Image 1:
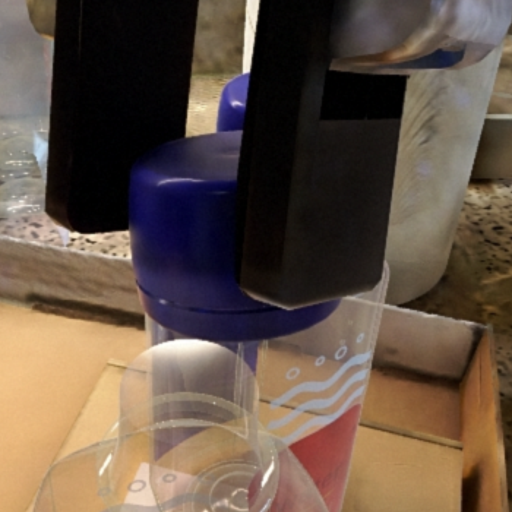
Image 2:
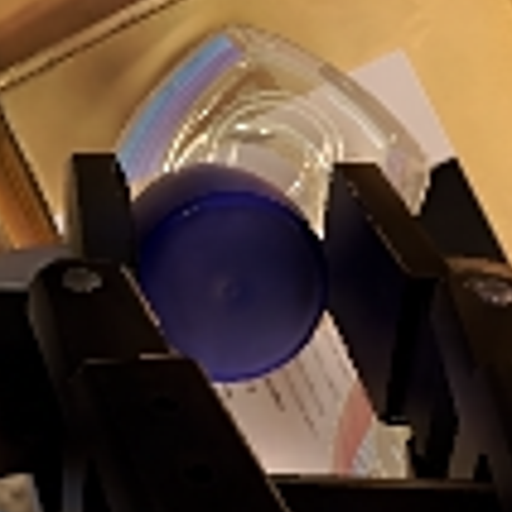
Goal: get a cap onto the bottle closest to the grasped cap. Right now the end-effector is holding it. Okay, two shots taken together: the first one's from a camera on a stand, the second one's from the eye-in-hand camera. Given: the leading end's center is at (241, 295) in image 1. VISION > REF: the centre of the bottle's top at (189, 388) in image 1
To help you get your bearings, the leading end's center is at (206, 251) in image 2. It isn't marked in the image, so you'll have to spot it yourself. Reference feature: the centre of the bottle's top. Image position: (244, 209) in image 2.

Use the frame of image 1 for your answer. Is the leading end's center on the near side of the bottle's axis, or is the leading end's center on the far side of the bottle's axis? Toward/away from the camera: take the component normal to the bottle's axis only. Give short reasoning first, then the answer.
Leading end at (241, 295), bottle at (189, 388)
Gap along the axis ≈ 19.5 mm
Pushed straight on, it lands at (234, 387)
Its miss has a component of 3.8 px to the far side
Scale that way ≈ 4.6 px/mm
Offset = 3.8 / 4.6 = 0.8 mm
=> Far side
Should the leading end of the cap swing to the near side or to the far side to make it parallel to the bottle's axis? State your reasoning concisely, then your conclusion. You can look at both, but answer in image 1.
Leading end at (241, 295)
20 mm back along its center line: (233, 164)
If it were straight, that would be at (248, 180)
The difference has a component of 20.0 px to the far side
At about 3.85 px/mm, that's 20.0 / 3.85 = 5.2 mm
Its tail end leans asin(5.2 / 20) = 15° that way, so its leading end points to the near side
=> Far side
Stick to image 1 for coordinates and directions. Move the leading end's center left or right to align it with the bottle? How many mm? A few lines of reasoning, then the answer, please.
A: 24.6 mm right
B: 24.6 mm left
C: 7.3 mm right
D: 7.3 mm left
Leading end at (241, 295), bottle at (189, 388)
Gap along the axis ≈ 19.5 mm
Pushed straight on, it lands at (234, 387)
Its miss has a component of 45.3 px right
Scale that way ≈ 6.2 px/mm
Offset = 45.3 / 6.2 = 7.3 mm
=> D
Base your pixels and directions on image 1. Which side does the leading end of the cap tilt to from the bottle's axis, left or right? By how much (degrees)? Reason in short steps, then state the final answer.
Leading end at (241, 295)
20 mm back along its center line: (233, 164)
If it were straight, that would be at (248, 180)
The difference has a component of 14.7 px left
At about 7.4 px/mm, that's 14.7 / 7.4 = 2.0 mm
Its tail end leans asin(2.0 / 20) = 6° that way, so its leading end points right
=> Right, 6 degrees
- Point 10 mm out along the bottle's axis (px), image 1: (190, 343)
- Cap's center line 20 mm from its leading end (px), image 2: (229, 287)
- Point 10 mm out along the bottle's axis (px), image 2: (241, 214)
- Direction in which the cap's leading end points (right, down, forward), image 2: [-0.02, -0.16, 0.99]
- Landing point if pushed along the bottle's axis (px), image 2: (215, 238)
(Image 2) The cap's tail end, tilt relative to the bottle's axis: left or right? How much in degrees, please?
Right, 14 degrees
